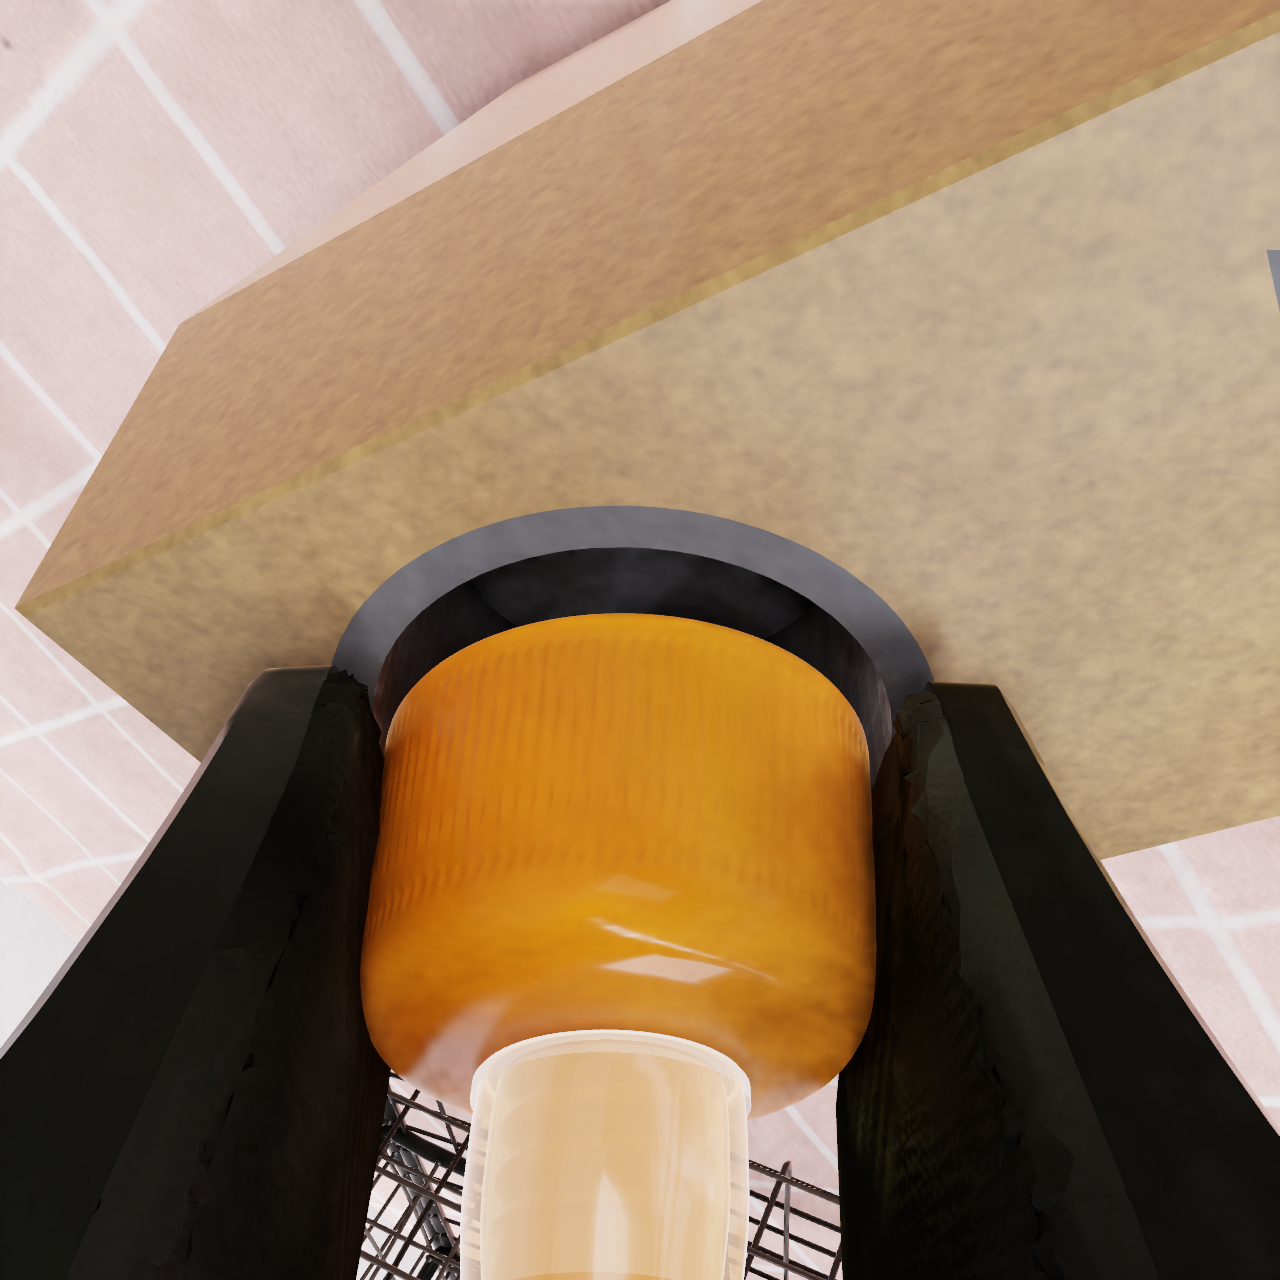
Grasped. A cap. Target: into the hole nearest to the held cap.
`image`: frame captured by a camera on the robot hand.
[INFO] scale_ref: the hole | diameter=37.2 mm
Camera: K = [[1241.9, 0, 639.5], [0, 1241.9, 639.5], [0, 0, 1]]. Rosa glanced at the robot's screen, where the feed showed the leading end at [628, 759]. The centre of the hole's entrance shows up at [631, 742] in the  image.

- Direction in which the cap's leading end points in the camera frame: [0.04, -0.75, 0.66]
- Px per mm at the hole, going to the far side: 9.0
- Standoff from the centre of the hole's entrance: 4.4 mm
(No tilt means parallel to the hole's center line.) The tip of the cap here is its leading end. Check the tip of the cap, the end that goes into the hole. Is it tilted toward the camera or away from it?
Toward the camera
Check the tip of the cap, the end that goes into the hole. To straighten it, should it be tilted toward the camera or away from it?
Away from it
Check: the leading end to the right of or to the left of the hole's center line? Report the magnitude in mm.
Left, 0.2 mm
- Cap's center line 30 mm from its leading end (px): [600, 1228]
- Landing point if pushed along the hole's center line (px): [631, 711]
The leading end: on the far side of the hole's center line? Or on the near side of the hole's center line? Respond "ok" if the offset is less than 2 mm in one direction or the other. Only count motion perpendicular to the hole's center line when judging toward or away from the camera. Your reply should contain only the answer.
Near side
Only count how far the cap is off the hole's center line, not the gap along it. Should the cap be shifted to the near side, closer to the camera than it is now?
No
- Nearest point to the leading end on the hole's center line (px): [628, 790]
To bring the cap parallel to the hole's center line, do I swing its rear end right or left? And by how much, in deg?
0°
